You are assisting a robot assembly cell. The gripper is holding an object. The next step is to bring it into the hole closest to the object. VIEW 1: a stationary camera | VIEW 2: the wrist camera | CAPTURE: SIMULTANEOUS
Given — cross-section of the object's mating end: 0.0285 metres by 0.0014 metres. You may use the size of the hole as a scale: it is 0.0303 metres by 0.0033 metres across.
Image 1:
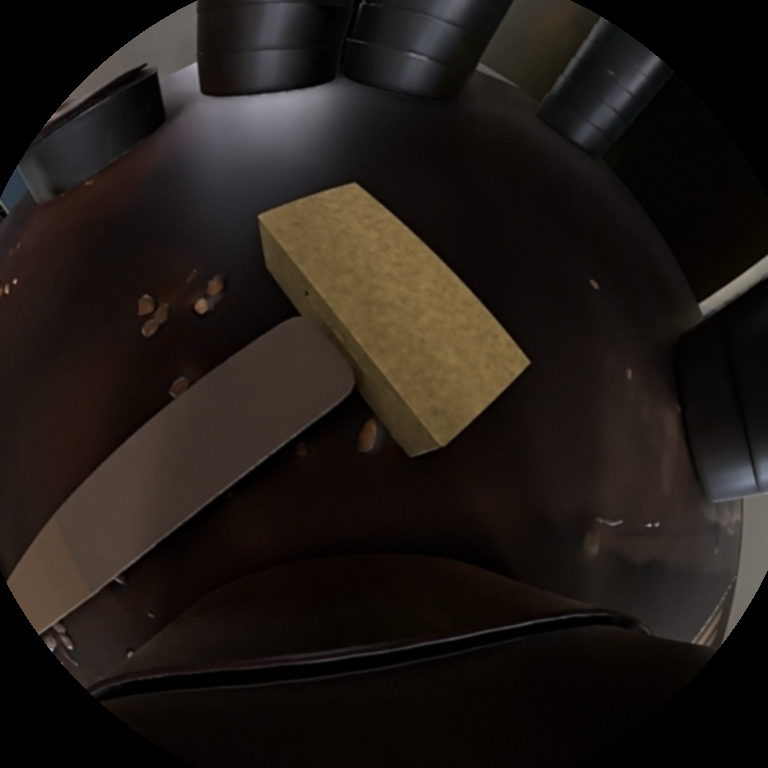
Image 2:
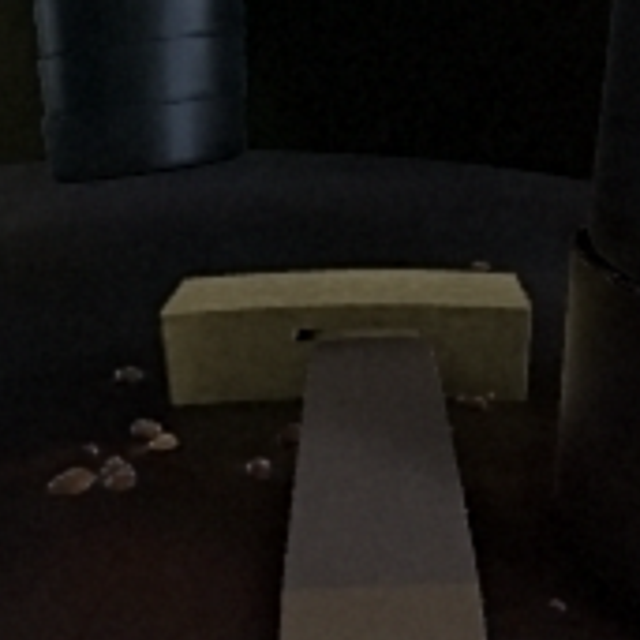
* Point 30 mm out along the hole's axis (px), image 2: (354, 370)
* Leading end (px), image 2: (370, 338)
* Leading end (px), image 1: (333, 343)
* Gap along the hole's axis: 2 mm
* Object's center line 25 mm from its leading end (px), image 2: (372, 375)
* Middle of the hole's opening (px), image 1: (334, 330)
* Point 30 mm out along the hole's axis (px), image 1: (239, 389)
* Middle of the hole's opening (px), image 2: (357, 334)
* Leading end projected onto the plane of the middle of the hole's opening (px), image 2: (370, 336)

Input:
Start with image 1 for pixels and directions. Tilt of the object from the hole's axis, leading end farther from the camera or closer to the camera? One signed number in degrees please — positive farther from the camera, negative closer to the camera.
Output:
-3

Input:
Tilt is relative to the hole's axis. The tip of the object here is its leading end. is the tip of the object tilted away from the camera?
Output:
no
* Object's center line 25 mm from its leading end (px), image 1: (256, 397)

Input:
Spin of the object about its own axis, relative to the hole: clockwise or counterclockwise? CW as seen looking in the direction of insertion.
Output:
Counterclockwise

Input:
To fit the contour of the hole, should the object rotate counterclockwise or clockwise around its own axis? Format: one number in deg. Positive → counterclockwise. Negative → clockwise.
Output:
-2

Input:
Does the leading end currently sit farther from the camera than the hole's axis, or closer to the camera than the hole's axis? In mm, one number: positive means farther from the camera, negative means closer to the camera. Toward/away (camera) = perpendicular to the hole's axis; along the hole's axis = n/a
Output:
-1
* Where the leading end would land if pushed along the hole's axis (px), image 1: (340, 339)
